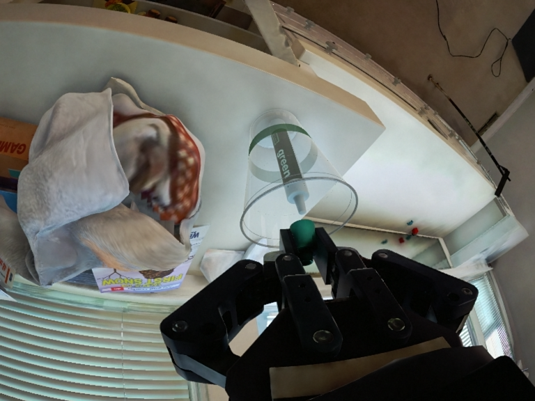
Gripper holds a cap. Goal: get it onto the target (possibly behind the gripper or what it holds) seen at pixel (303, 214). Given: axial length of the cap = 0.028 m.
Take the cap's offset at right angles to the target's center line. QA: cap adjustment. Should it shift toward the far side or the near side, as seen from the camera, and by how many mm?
Far side, 10.1 mm
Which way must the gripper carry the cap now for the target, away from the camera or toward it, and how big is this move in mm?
Away from the camera, 10.1 mm.
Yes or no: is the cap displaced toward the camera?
Yes
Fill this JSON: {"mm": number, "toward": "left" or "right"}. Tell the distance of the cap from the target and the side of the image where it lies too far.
{"mm": 3.2, "toward": "left"}
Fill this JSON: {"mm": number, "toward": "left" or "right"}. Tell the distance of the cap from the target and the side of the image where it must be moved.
{"mm": 3.2, "toward": "right"}
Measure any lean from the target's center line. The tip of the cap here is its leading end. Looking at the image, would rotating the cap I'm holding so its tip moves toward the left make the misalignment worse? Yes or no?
No
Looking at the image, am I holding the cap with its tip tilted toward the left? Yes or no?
No
